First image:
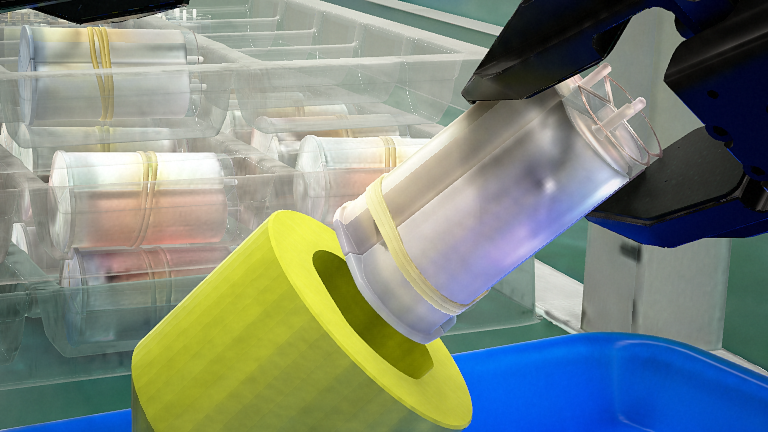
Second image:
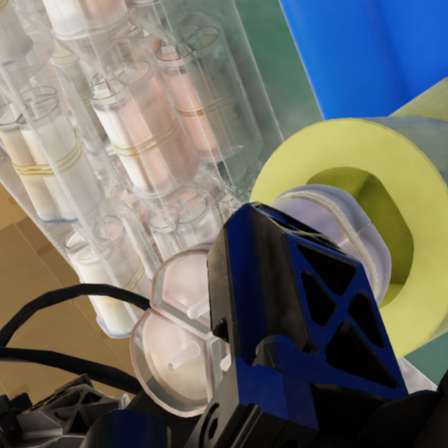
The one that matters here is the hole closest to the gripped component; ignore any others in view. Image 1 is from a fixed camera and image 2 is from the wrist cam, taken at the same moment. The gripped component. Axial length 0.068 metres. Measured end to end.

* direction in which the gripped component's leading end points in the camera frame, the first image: [-0.71, 0.57, 0.40]
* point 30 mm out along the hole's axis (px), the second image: [285, 257]
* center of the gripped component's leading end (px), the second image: [319, 258]
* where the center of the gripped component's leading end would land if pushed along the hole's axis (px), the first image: [361, 303]
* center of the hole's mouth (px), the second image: [346, 241]
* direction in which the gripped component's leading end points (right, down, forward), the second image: [0.31, -0.04, 0.95]
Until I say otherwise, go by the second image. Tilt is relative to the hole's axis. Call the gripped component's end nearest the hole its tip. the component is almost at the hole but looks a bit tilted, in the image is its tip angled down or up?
its tip is angled up.
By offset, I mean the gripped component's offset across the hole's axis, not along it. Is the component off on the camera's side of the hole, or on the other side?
the other side
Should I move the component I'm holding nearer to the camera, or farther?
I should move it nearer.
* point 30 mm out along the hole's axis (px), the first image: [469, 227]
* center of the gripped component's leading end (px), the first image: [393, 274]
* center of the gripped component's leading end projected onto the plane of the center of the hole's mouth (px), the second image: [338, 252]
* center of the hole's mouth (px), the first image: [374, 315]
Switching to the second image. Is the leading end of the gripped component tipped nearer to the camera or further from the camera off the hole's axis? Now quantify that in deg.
8° further
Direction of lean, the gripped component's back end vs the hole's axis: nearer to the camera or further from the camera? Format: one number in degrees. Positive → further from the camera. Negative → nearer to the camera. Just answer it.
-8
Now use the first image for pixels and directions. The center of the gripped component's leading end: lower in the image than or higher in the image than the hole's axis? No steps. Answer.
higher
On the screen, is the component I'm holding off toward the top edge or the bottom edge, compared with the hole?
top
